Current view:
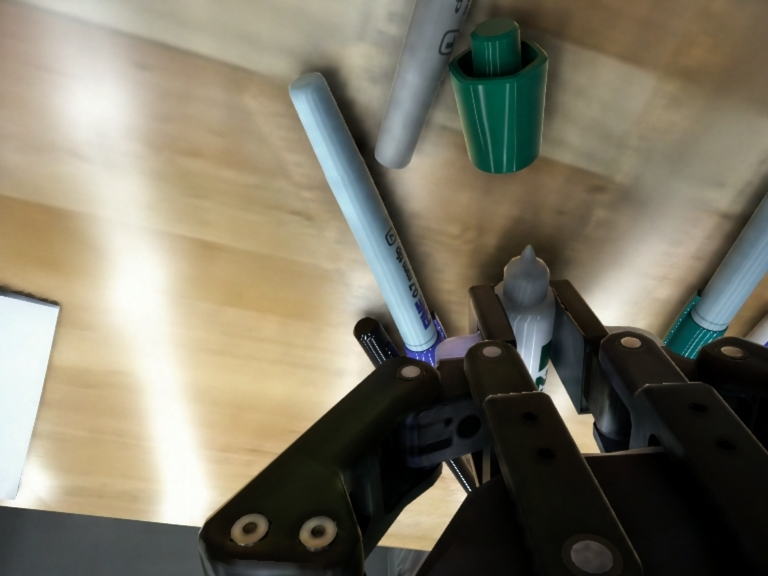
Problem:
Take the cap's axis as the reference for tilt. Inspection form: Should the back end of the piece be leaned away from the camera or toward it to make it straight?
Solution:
The back end should be leaned 11° away from the camera.

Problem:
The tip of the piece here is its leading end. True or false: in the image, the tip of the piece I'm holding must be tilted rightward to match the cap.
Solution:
False

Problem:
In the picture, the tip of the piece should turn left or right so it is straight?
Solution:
left

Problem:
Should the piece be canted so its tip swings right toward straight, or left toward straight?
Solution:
Left

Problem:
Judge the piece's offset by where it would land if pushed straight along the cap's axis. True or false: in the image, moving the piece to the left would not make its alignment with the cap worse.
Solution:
True

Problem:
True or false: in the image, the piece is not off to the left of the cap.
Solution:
True

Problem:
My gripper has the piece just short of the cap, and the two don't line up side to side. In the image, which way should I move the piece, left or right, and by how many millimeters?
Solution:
Left, 4.7 mm
